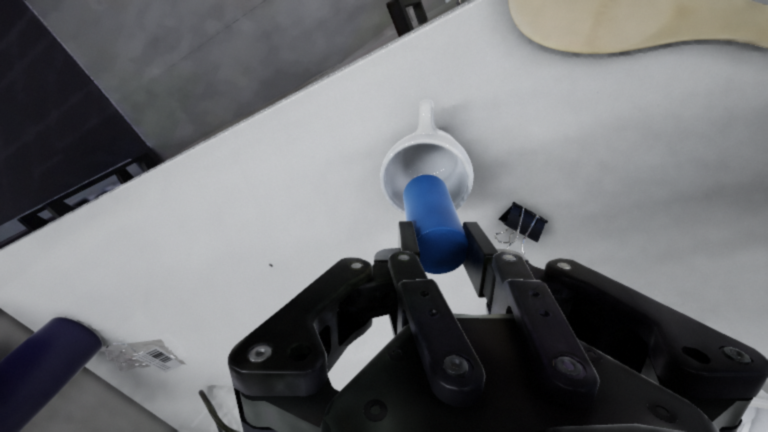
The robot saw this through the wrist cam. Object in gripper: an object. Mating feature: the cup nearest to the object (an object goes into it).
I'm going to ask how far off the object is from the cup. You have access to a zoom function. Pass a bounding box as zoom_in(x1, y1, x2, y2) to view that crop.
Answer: zoom_in(330, 130, 530, 330)
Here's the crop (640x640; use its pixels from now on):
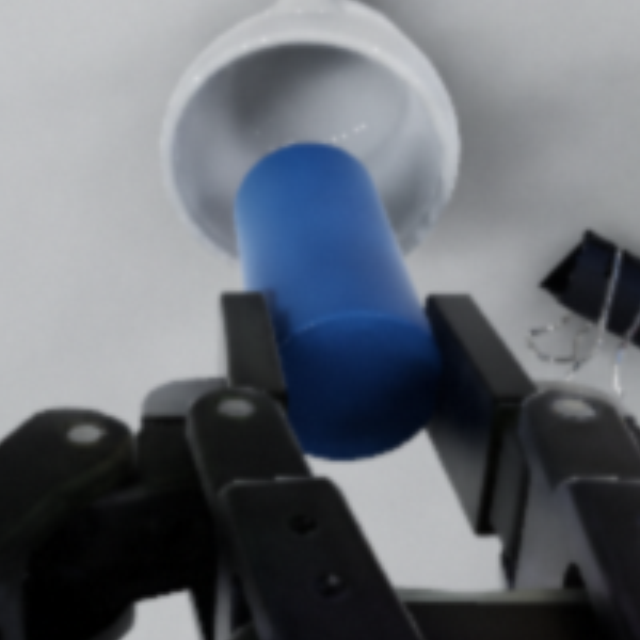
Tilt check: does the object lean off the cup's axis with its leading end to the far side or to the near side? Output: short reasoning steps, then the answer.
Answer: Leading end at (305, 207)
50 mm back along its center line: (341, 350)
If it were straight, that would be at (279, 360)
The difference has a component of 17.0 px to the near side
At about 4.74 px/mm, that's 17.0 / 4.74 = 3.6 mm
Its tail end leans asin(3.6 / 50) = 4° that way, so its leading end points to the far side
Final answer: far side
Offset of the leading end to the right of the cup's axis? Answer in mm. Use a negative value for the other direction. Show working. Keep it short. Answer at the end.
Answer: Leading end at (305, 207), cup at (304, 170)
Gap along the axis ≈ 10.4 mm
Pushed straight in, it lands at (309, 182)
Its miss has a component of 6.7 px right
Scale that way ≈ 4.76 px/mm
Offset = 6.7 / 4.76 = 1.4 mm
Final answer: 1.4
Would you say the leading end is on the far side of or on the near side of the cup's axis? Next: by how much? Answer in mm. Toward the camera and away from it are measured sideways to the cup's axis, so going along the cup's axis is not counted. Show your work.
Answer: Leading end at (305, 207), cup at (304, 170)
Gap along the axis ≈ 10.4 mm
Pushed straight in, it lands at (309, 182)
Its miss has a component of 10.6 px to the far side
Scale that way ≈ 4.15 px/mm
Offset = 10.6 / 4.15 = 2.6 mm
Final answer: 2.6 mm to the far side
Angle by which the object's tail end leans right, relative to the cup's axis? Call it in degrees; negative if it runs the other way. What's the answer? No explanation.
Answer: 11
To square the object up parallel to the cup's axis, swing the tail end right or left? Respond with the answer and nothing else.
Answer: left
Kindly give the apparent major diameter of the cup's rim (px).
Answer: 268
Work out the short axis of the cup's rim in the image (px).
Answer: 234
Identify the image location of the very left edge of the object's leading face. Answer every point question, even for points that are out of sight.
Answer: (234, 201)
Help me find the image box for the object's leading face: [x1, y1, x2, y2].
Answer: [233, 141, 376, 268]
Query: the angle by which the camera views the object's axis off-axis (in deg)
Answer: 29
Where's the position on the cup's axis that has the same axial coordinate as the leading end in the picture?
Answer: (300, 195)
